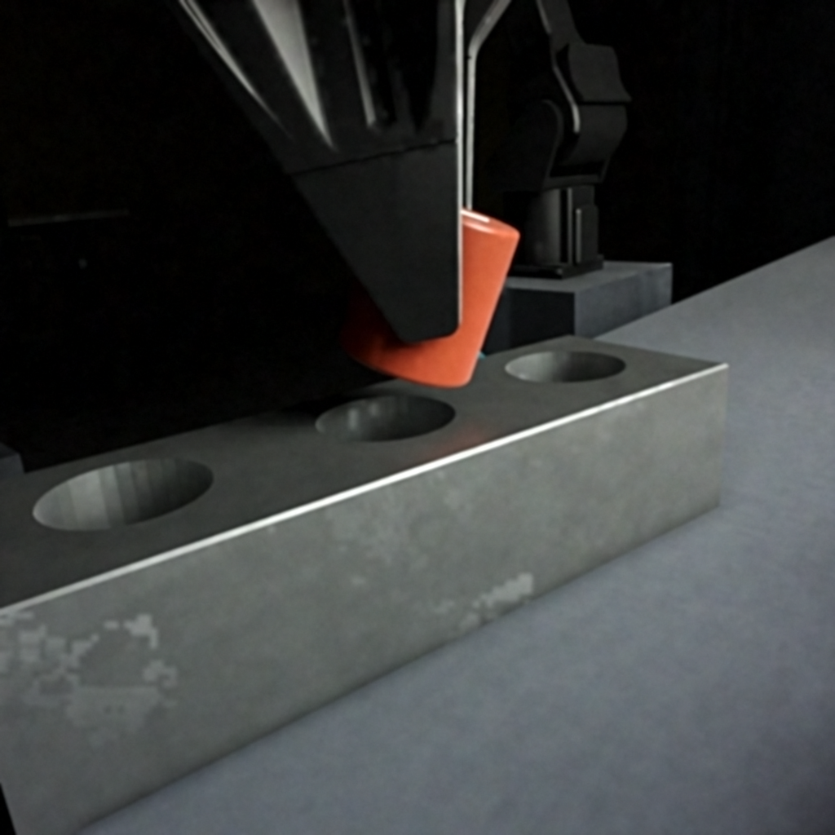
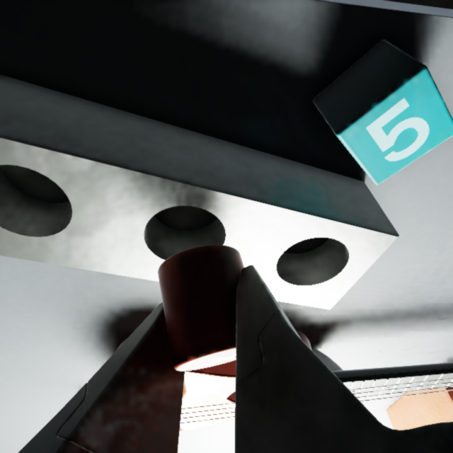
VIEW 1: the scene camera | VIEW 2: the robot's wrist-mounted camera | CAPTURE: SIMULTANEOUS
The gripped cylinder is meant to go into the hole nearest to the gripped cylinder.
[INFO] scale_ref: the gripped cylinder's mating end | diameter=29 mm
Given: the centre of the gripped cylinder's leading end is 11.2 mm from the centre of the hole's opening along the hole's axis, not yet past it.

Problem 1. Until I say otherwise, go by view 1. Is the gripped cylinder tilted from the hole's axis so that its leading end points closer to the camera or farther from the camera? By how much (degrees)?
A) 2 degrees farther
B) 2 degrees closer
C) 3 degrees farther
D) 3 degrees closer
C
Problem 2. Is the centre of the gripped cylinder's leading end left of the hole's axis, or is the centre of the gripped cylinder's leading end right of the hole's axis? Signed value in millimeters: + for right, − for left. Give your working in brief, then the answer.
Leading end at [404, 360], hole at [385, 417]
Gap along the axis ≈ 11.2 mm
Pushed straight in, it lands at [407, 411]
Its miss has a component of 22.3 px right
Scale that way ≈ 4.7 px/mm
Offset = 22.3 / 4.7 = 4.7 mm
=> 4.7
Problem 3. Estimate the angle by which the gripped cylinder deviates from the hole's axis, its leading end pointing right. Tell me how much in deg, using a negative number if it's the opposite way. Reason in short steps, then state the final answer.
Leading end at [404, 360]
10 mm back along its center line: [418, 316]
If it were straight, that would be at [400, 313]
The difference has a component of 17.9 px right
At about 4.87 px/mm, that's 17.9 / 4.87 = 3.7 mm
Its tail end leans asin(3.7 / 10) = 22° that way, so its leading end points left
=> -22
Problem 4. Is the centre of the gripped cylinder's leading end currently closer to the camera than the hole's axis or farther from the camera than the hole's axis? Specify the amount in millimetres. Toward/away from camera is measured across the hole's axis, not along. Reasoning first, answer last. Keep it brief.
View 1: leading end at [404, 360], hole at [385, 417]
View 2: leading end at [199, 263], hole at [185, 237]
Let g be the gap along the axis, d the offset away from view 1's camera, and s the offset to the right in view 1
s ≈ 4.7 mm
In view 1 it looks 11.5 mm out along the axis: 0.95 g + 0.31 d = 11.5
In view 2 it looks 8.9 mm out along the axis: 0.69 g - 0.5 d + 0.52 s = 8.9
Solving: g = 11.3 mm, d = 2.6 mm
=> 2.6 mm farther
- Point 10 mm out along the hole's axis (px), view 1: [382, 371]
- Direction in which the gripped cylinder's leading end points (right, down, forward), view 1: [-0.31, 0.89, 0.34]
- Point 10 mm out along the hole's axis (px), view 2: [184, 257]
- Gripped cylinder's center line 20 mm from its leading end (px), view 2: [212, 319]
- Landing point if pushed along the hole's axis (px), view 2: [199, 240]
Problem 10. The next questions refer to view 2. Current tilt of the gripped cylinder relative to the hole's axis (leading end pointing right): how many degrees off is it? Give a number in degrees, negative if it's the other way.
-12
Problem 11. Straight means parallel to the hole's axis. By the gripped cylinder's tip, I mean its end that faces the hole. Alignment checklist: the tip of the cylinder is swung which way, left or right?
left
